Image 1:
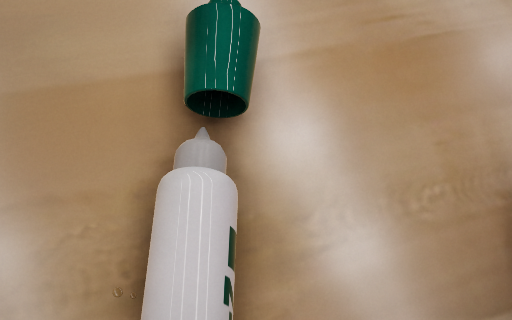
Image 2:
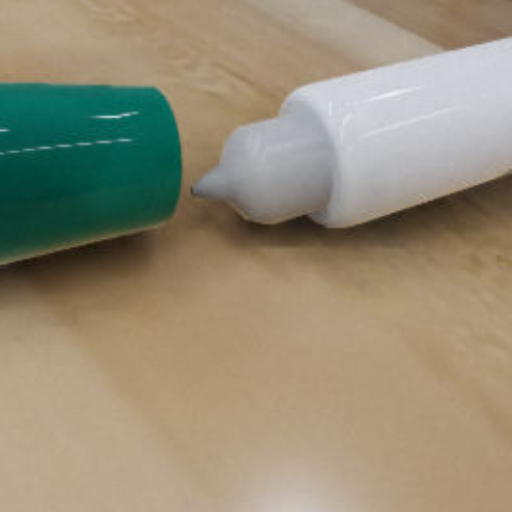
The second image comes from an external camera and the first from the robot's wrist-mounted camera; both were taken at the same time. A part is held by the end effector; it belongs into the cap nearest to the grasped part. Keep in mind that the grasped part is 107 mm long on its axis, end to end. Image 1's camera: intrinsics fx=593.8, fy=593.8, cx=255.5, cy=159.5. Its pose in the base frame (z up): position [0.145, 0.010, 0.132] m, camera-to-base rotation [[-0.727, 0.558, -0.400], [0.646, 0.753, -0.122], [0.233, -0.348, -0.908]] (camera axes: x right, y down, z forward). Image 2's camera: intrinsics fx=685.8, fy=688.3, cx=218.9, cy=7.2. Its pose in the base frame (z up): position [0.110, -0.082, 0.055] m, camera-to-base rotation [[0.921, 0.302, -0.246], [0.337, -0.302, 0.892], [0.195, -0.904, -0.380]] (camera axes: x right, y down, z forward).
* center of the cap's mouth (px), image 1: [216, 104]
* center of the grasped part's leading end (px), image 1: [203, 128]
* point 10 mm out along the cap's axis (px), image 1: [212, 144]
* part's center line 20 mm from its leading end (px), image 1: [196, 204]
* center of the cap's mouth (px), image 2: [155, 154]
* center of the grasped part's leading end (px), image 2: [192, 192]
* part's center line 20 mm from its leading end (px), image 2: [340, 150]
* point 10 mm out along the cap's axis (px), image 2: [234, 146]
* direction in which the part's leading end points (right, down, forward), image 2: [-0.91, 0.16, -0.38]
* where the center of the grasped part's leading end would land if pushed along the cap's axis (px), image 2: [155, 197]
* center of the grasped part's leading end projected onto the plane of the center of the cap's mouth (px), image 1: [204, 110]
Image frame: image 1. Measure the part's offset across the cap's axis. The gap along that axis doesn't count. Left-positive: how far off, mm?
2.6 mm
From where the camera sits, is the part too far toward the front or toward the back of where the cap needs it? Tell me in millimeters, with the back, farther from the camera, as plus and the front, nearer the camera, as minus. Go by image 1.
+3.9 mm
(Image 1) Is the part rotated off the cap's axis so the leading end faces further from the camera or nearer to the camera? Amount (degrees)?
10.4° further
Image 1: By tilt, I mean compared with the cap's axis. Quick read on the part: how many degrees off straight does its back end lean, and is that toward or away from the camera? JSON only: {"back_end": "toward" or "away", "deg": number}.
{"back_end": "toward", "deg": 10.4}
